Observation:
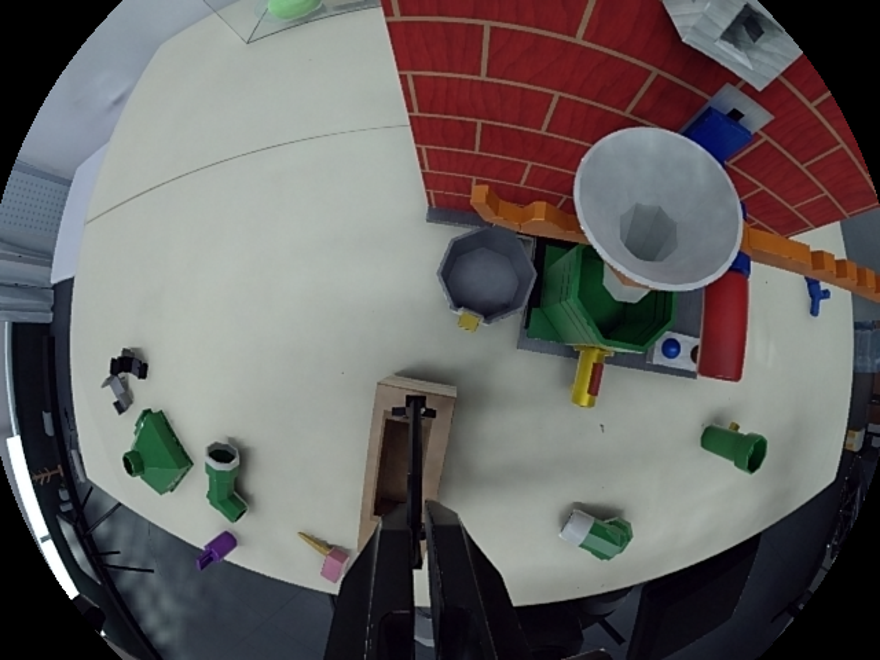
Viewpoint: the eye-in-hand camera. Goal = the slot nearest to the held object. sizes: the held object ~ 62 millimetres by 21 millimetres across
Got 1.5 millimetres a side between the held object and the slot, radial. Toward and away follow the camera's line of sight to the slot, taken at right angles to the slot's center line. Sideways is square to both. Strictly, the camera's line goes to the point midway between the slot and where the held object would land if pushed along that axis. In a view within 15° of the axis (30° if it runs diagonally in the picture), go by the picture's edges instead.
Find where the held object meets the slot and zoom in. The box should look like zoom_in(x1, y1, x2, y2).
zoom_in(310, 260, 670, 620)
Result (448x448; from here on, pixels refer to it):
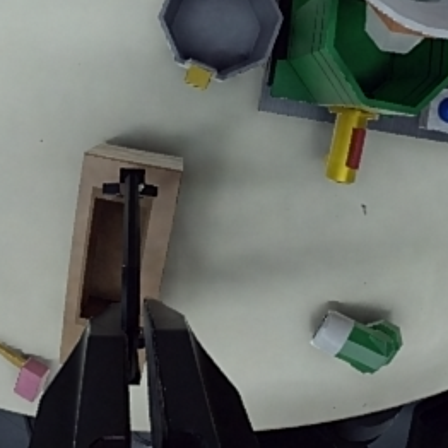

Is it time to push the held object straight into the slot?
Not yet. Tilt the held object's back end 20.7° away from the camera, pivoting on its leading end. Twist it 8.3° clockwise, as seen from its back end. Shift the held object 0.60 cm left and 1.45 cm away from the camera. Then push it straight in.

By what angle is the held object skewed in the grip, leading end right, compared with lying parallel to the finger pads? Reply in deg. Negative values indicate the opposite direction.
0.0

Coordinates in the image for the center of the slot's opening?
(110, 267)

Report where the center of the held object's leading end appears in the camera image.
(127, 262)

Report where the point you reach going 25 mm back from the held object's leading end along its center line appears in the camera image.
(128, 269)

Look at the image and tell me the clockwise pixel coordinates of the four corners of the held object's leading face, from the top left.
(115, 187), (143, 188), (140, 335), (111, 334)

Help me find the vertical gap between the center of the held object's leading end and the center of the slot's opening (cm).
1.96

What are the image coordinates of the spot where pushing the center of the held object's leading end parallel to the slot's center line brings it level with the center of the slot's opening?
(133, 245)

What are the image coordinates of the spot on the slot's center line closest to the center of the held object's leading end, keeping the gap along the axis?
(102, 285)

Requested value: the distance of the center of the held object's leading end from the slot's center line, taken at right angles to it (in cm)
1.57
